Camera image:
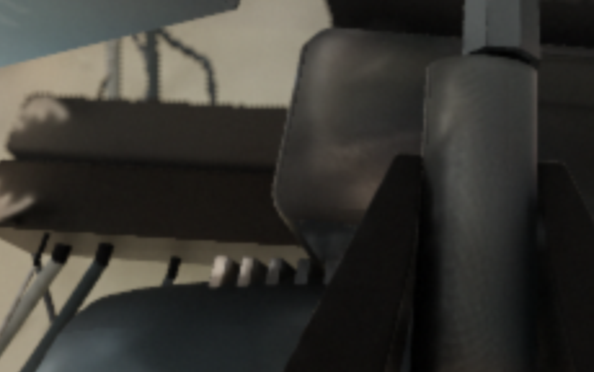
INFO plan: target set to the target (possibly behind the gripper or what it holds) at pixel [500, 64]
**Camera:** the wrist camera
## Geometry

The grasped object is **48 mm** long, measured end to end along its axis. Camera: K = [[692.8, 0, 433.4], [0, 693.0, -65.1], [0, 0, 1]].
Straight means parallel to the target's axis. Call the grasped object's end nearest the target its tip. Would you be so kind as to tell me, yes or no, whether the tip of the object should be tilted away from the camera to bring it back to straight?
Yes
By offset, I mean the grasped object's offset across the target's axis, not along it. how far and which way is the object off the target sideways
3 mm left
